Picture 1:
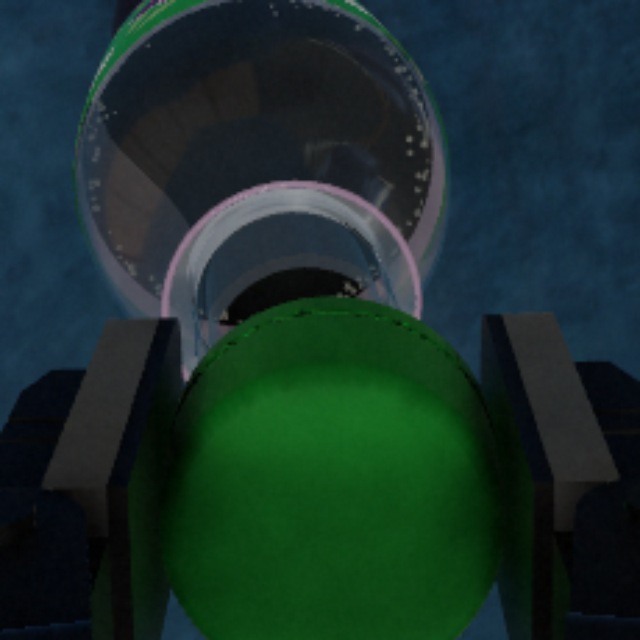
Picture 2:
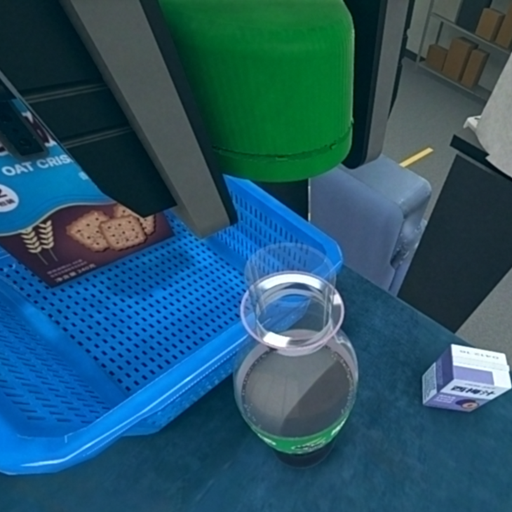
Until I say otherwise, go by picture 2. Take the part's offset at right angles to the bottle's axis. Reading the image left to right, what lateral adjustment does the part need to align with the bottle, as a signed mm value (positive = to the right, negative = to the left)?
+2.2 mm
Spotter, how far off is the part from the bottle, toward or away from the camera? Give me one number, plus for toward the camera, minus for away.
-3.4 mm
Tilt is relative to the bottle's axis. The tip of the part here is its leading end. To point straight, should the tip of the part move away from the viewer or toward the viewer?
toward
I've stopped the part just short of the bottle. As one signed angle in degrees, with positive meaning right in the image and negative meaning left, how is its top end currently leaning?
-5°
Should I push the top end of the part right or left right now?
Right
